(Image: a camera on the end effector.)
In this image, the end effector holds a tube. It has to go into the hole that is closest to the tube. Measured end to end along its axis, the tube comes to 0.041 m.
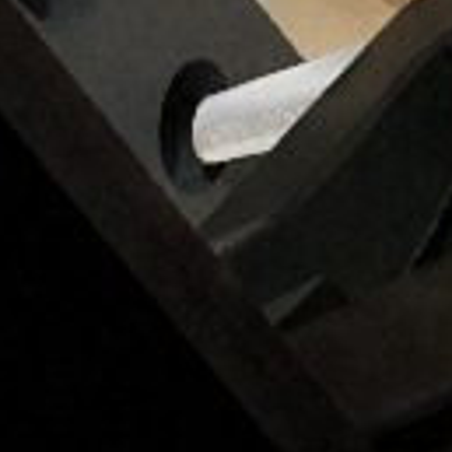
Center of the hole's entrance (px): [197, 126]
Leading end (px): [212, 128]
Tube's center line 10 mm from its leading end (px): [288, 107]
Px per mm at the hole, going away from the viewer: 6.9
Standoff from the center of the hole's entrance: 1.4 mm
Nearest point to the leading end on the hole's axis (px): [210, 125]
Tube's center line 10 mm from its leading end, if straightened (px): [306, 122]
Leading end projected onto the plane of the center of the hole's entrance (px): [199, 129]

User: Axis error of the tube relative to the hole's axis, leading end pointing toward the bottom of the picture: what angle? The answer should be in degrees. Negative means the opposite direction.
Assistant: 8

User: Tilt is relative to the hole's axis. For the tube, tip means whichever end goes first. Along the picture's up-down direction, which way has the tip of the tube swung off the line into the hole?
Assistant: Downward

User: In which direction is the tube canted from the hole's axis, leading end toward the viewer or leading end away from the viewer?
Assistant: Away
